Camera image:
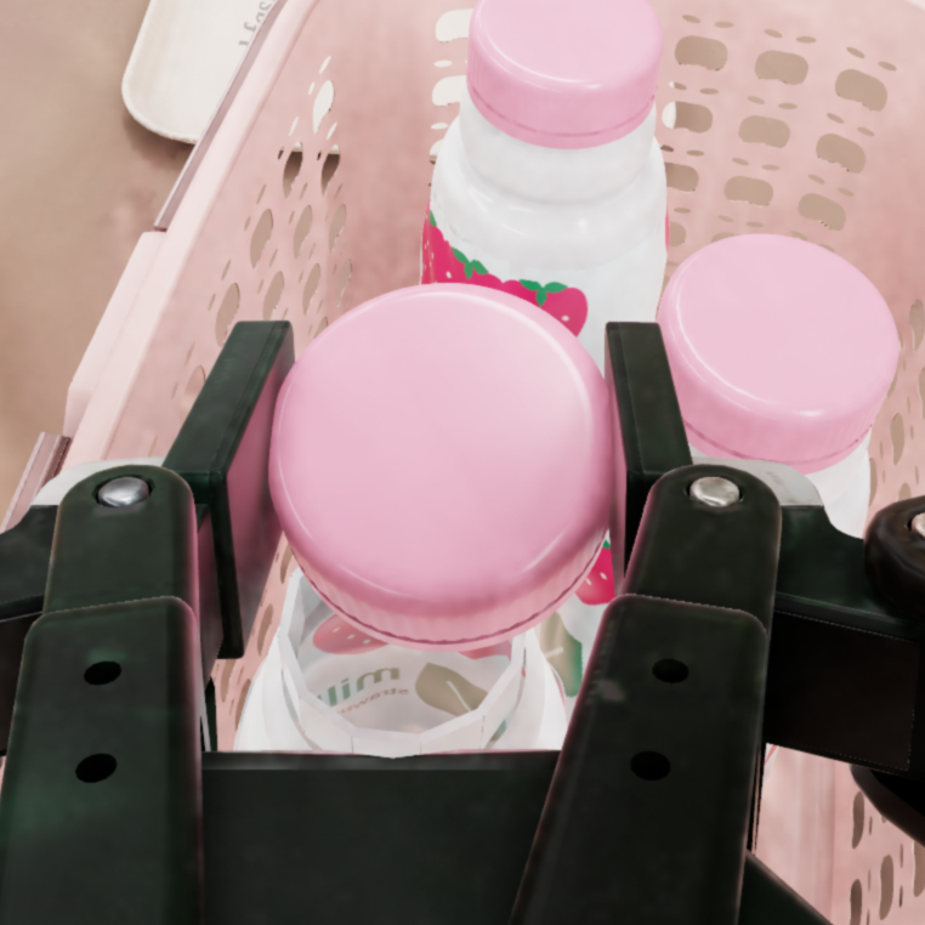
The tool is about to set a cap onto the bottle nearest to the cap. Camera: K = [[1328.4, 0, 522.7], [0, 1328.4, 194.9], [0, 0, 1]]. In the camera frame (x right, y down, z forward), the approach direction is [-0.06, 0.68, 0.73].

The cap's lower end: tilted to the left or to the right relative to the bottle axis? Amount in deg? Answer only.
3.9 deg right
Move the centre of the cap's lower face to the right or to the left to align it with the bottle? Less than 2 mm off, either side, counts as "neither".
left
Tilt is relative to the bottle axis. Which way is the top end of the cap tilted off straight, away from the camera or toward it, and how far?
Toward the camera, 9.9 degrees
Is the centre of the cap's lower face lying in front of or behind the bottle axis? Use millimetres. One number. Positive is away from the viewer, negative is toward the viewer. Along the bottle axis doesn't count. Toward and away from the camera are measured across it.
2.3
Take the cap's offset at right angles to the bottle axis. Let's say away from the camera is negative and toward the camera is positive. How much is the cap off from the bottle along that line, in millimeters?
-2.3 mm
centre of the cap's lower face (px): [448, 482]
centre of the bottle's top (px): [404, 618]
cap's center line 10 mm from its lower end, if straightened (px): [450, 438]
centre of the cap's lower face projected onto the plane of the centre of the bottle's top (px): [444, 601]
